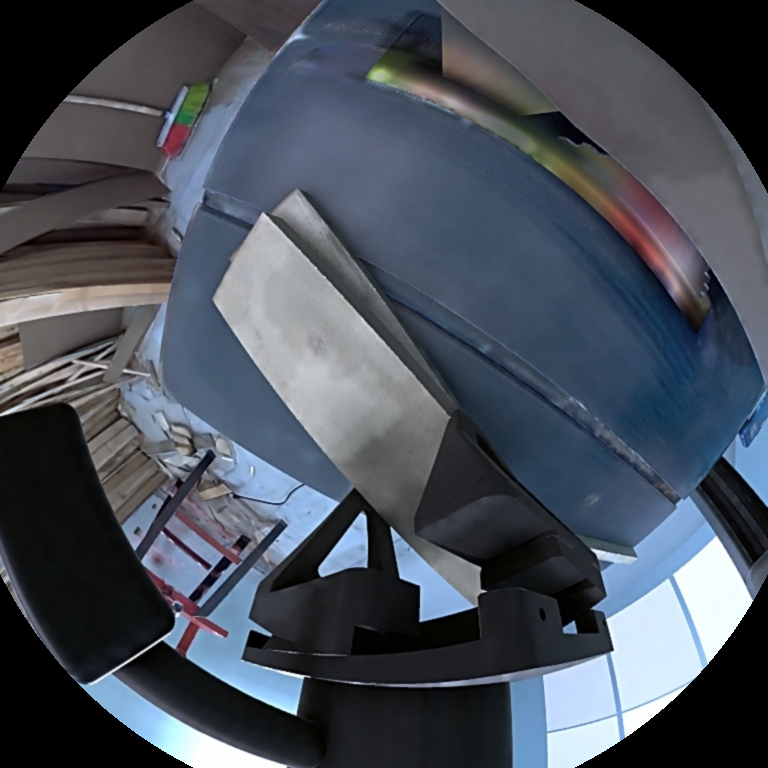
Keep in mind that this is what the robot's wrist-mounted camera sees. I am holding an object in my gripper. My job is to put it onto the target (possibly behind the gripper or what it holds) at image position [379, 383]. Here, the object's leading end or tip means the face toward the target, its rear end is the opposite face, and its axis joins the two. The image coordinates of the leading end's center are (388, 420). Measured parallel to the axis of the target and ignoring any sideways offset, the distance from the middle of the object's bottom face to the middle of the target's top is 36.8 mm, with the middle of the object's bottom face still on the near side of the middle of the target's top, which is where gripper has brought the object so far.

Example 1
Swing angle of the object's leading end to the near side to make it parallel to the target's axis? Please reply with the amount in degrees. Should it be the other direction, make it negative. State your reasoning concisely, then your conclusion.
Leading end at (388, 420)
10 mm back along its center line: (380, 428)
If it were straight, that would be at (385, 432)
The difference has a component of 2.0 px to the near side
At about 1.8 px/mm, that's 2.0 / 1.8 = 1.1 mm
Its rear end leans asin(1.1 / 10) = 6° that way, so its leading end points to the far side
Answer: 6
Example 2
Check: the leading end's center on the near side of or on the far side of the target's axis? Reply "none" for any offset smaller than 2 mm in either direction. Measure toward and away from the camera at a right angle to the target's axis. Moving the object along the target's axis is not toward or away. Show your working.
Leading end at (388, 420), target at (379, 383)
Gap along the axis ≈ 36.8 mm
Pushed straight on, it lands at (395, 388)
Its miss has a component of 0.3 px to the far side
Scale that way ≈ 1.51 px/mm
Offset = 0.3 / 1.51 = 0.2 mm
Answer: none
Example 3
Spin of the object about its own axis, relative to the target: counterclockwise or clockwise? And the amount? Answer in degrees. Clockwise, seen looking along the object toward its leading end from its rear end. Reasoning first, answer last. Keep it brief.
Across its leading end, its midline runs from (254, 260) to (524, 572)
Matched to the target, that would run from (278, 229) to (488, 584)
So it's rolled about 12° counterclockwise
Answer: Counterclockwise, 12°
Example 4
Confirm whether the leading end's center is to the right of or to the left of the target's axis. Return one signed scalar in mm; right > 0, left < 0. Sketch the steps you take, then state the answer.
Leading end at (388, 420), target at (379, 383)
Gap along the axis ≈ 36.8 mm
Pushed straight on, it lands at (395, 388)
Its miss has a component of 17.2 px right
Scale that way ≈ 1.68 px/mm
Offset = 17.2 / 1.68 = 10.2 mm
Answer: 10.2
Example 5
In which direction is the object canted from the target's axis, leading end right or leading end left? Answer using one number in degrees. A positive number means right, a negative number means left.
16
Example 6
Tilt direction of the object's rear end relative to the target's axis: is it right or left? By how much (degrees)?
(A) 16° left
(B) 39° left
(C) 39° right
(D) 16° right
A
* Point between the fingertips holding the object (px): (413, 456)
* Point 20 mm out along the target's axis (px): (374, 398)
